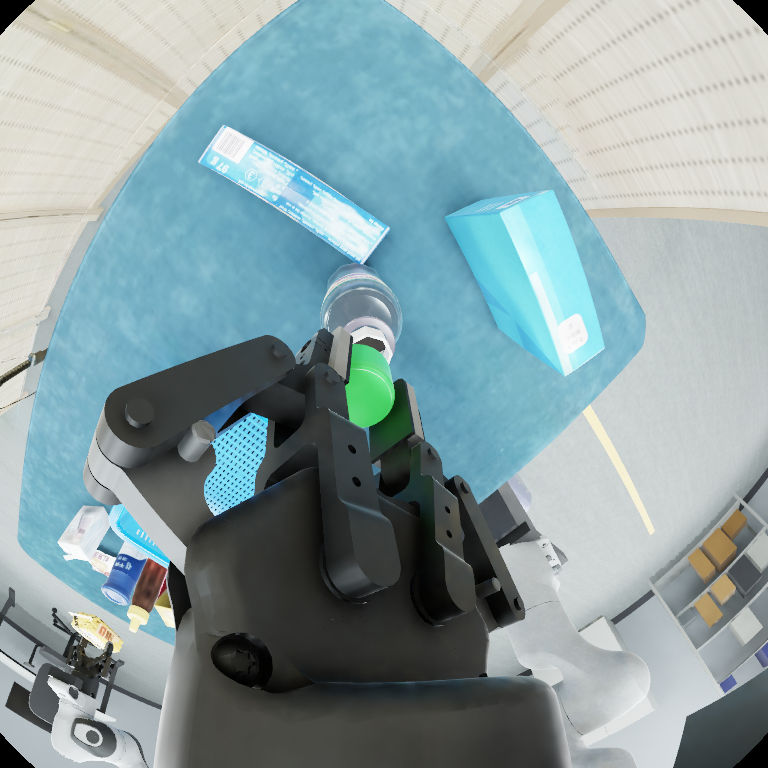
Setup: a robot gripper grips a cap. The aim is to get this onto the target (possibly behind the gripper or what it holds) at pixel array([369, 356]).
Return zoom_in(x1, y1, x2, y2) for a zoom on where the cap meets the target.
zoom_in(250, 260, 410, 420)
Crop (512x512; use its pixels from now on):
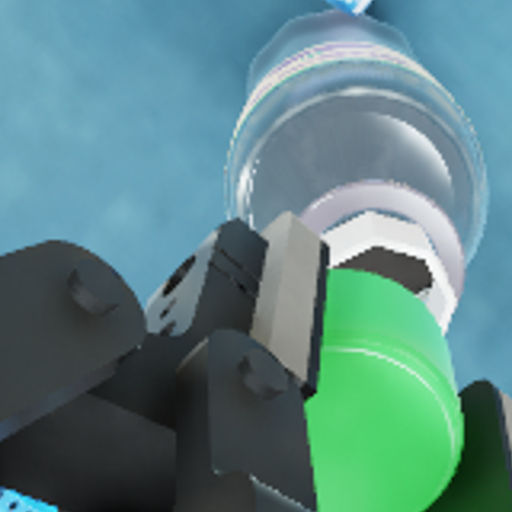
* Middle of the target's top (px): [381, 308]
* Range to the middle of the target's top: 19.1 cm
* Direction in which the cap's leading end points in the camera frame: [-0.08, -0.51, 0.86]
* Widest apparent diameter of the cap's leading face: 222 px
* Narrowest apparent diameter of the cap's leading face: 193 px
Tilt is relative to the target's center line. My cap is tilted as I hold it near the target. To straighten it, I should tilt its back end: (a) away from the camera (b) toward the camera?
b
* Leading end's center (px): [339, 371]
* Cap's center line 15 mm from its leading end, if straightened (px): [343, 417]
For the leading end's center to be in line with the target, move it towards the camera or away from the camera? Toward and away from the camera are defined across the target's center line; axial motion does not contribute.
Away
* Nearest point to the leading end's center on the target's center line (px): [398, 392]
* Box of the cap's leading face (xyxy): [227, 269, 449, 463]
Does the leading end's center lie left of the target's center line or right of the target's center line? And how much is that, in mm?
Left, 8 mm
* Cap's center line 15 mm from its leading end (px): [341, 429]
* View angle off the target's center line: 20°
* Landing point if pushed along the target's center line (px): [331, 290]
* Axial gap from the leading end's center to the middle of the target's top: 35 mm
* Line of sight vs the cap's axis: 29°
